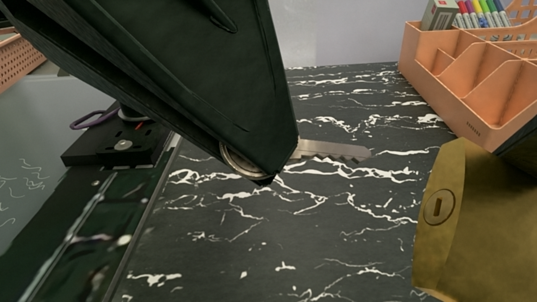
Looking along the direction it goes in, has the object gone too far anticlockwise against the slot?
Yes
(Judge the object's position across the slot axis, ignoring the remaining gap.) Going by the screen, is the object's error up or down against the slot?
The error is up on the screen.
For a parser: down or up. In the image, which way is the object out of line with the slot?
up
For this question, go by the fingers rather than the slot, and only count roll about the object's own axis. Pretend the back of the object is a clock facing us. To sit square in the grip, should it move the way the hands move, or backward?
It should move the way the hands move, 15°.
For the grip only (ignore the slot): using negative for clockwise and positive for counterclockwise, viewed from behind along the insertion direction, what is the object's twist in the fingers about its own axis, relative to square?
15°
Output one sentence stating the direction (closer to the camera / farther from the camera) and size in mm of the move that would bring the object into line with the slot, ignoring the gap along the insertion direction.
Move it 1 mm farther from the camera.
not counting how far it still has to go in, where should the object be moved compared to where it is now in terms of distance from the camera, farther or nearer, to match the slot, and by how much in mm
farther, 1 mm
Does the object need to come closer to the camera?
No.
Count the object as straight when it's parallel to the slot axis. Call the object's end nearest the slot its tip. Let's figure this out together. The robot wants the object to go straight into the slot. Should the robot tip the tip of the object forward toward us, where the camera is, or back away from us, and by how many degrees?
Forward toward us, 10 degrees.
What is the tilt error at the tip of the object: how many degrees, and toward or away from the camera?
10° away from the camera
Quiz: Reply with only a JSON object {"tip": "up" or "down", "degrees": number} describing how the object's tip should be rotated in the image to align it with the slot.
{"tip": "down", "degrees": 19}
